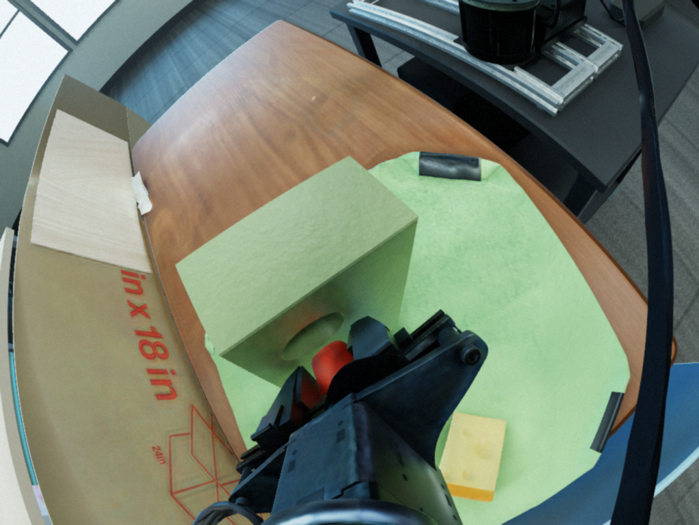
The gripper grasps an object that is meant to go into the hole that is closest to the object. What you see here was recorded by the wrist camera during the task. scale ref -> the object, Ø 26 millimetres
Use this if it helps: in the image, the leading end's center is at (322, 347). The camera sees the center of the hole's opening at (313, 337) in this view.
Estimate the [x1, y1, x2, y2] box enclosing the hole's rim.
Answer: [281, 312, 344, 360]
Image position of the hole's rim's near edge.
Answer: (305, 326)
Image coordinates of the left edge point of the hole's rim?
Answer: (283, 359)
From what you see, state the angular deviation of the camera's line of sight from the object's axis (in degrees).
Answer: 87
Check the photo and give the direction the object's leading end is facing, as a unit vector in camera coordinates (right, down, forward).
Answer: [-0.62, -0.76, 0.20]
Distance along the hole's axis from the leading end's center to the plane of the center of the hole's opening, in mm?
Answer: 3.1 mm
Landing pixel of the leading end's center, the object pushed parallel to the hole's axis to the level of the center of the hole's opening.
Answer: (318, 342)
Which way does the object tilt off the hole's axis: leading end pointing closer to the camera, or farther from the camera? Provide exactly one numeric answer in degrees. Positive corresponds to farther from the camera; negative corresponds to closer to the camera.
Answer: -14
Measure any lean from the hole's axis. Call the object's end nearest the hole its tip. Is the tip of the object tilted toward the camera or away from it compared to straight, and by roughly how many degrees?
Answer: Toward the camera, 14°
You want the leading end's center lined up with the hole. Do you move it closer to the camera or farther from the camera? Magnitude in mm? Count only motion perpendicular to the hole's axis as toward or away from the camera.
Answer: 9.6 mm closer
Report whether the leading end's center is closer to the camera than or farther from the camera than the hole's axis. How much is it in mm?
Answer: 9.6 mm farther
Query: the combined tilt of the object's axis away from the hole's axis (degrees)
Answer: 14
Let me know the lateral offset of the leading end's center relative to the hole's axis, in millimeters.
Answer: 9.6
